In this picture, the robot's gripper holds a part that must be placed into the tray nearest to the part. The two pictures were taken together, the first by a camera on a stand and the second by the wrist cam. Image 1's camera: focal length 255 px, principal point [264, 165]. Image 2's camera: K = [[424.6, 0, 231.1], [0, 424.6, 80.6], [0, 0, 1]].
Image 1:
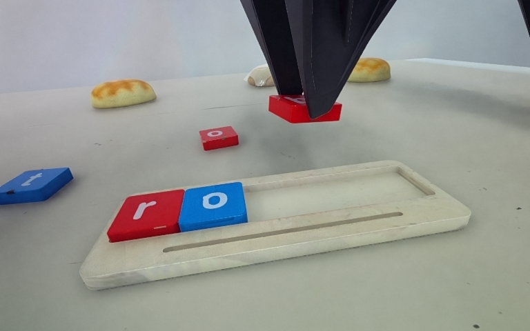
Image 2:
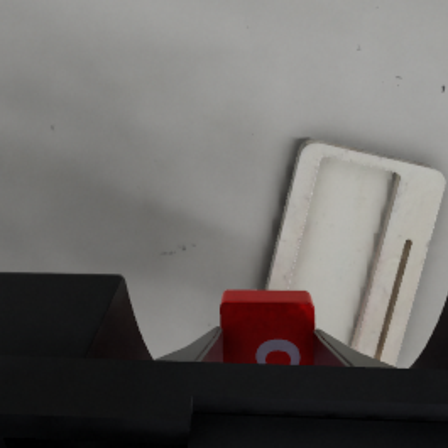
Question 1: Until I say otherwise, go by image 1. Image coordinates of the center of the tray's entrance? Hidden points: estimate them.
[329, 190]
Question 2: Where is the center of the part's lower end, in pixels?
[302, 115]
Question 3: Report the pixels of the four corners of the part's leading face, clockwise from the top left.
[267, 110], [311, 108], [341, 120], [291, 123]
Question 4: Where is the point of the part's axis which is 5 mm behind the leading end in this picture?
[303, 106]
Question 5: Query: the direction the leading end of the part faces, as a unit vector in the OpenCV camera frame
[-0.05, 0.91, 0.41]
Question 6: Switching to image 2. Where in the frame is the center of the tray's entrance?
[332, 278]
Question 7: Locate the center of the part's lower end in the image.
[267, 335]
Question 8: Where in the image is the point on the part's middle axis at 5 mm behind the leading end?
[267, 343]
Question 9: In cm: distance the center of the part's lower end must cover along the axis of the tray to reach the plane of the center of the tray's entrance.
3.58 cm
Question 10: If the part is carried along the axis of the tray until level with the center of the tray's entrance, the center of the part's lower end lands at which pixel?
[265, 279]
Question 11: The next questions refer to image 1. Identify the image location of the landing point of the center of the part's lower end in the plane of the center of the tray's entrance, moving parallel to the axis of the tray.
[302, 169]
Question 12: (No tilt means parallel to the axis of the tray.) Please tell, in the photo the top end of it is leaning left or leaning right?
right
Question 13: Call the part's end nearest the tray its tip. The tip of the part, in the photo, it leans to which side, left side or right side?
left
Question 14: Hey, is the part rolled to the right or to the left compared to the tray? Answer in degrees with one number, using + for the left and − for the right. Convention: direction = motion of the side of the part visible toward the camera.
-14
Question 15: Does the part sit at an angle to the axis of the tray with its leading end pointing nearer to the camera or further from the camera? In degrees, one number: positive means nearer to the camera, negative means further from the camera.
4
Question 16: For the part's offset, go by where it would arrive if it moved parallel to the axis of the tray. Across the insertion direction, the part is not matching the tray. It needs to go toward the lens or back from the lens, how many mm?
Toward the lens, 23.6 mm.
